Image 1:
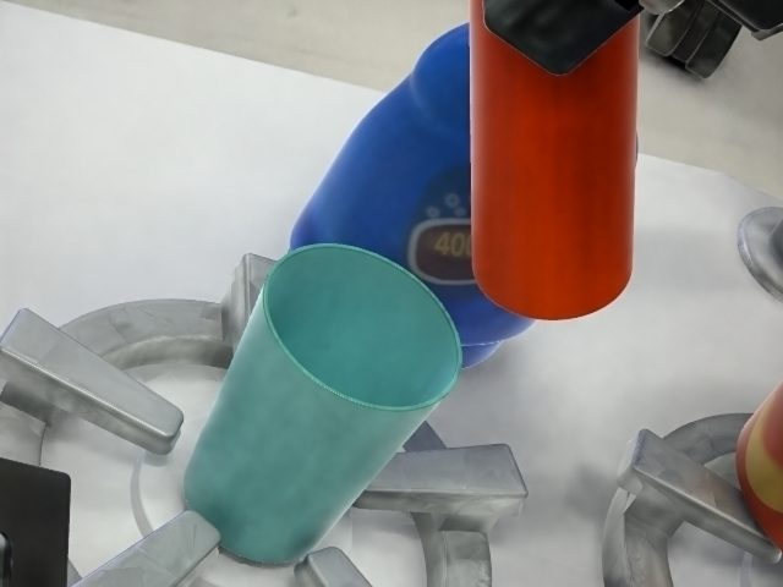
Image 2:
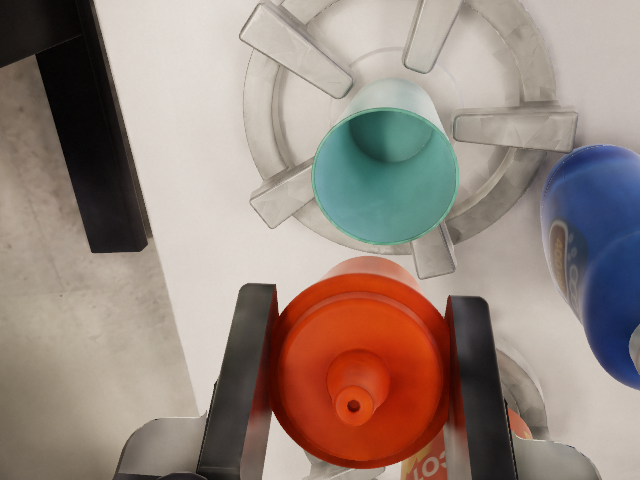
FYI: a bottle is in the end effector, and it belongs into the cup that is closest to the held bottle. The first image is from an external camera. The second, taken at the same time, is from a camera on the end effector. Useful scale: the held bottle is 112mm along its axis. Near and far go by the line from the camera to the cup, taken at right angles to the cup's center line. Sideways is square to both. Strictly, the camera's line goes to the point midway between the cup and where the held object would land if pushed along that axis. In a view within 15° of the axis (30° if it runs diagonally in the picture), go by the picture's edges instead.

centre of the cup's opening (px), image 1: x=363, y=325
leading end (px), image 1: x=552, y=267
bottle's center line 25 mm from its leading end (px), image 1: x=552, y=181
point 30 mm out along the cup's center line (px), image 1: x=418, y=236
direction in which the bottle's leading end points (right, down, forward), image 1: [0.04, 0.72, 0.69]
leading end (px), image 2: x=368, y=313
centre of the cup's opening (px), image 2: x=384, y=179
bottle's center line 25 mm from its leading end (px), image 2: x=366, y=324
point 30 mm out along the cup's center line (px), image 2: x=380, y=217
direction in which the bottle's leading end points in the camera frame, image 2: [0.09, -0.01, 1.00]
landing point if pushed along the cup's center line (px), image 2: x=374, y=259
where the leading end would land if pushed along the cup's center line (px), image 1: x=484, y=368

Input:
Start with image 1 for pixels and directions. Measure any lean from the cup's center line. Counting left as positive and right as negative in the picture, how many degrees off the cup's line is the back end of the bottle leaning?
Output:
24°

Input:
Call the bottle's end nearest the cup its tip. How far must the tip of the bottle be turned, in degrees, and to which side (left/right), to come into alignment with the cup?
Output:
24 degrees, left

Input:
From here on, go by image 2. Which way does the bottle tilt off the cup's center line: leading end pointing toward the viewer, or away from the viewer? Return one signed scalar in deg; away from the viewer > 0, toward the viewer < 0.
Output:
+26

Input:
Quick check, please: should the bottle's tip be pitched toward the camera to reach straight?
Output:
Yes
